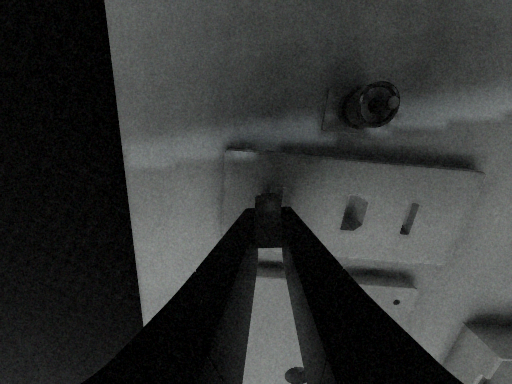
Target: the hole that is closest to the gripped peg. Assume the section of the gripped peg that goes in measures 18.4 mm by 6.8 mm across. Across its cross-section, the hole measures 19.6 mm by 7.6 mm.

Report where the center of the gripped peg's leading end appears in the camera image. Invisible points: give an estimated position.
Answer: (269, 212)
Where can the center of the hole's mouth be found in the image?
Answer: (276, 206)
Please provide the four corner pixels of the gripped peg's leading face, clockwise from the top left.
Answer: (260, 193), (275, 192), (277, 230), (263, 230)
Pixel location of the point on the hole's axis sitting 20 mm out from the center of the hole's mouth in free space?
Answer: (281, 226)
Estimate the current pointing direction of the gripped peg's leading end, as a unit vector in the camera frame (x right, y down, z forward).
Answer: [0.07, -0.21, 0.97]
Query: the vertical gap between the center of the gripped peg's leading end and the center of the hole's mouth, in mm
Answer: 1.2 mm
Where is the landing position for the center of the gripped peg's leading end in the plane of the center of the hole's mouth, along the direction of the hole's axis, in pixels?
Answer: (269, 211)
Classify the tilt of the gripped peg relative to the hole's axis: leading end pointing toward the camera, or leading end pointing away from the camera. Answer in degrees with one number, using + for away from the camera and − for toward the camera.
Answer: 6
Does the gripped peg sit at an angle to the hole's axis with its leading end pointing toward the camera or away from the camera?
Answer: Away
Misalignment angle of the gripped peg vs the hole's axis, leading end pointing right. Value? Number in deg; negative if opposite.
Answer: 3
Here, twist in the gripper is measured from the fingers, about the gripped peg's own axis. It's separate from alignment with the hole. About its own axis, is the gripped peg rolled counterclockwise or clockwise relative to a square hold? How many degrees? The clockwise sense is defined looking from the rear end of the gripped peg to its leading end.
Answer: 0 deg
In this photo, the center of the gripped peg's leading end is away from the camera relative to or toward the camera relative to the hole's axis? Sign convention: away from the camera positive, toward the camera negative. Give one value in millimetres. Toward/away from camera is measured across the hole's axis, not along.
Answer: 1.5
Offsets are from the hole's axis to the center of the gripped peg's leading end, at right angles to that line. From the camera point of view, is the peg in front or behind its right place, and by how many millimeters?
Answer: Behind, 1.5 mm
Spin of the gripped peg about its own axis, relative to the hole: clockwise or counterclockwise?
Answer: Counterclockwise
